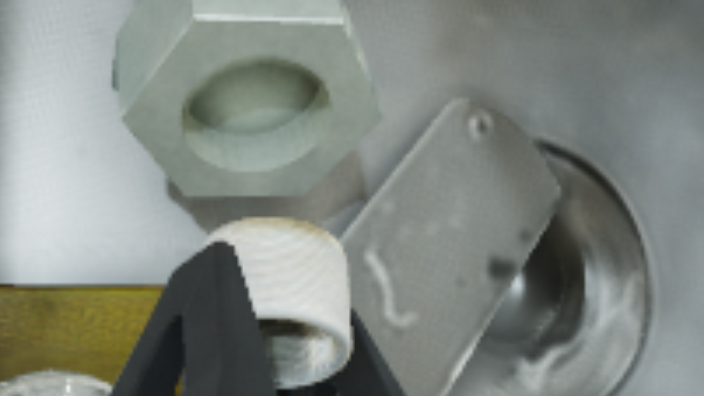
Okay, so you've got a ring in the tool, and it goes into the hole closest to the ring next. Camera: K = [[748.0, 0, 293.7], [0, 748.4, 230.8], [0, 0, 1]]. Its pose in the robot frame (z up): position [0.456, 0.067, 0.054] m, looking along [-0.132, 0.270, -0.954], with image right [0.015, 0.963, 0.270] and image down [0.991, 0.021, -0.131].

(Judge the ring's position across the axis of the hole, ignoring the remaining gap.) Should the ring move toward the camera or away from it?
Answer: toward
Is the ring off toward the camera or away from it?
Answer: away
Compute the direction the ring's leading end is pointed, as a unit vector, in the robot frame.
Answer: [-0.87, 0.14, -0.48]
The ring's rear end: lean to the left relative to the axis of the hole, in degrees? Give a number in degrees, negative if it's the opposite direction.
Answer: 8.9
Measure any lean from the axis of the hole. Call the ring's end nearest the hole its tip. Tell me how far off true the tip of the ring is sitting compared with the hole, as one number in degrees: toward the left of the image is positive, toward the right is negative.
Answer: -8.9°
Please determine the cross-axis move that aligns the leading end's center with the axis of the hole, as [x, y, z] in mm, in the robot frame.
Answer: [-4.7, -0.5, 7.5]
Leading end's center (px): (271, 262)
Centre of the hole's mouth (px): (257, 118)
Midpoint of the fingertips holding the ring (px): (267, 286)
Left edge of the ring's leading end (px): (196, 266)
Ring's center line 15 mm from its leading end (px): (270, 329)
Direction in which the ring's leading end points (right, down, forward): [0.00, -0.79, 0.61]
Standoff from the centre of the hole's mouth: 31.5 mm
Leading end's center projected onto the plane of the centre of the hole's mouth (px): (251, 148)
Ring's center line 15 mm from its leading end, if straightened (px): (282, 327)
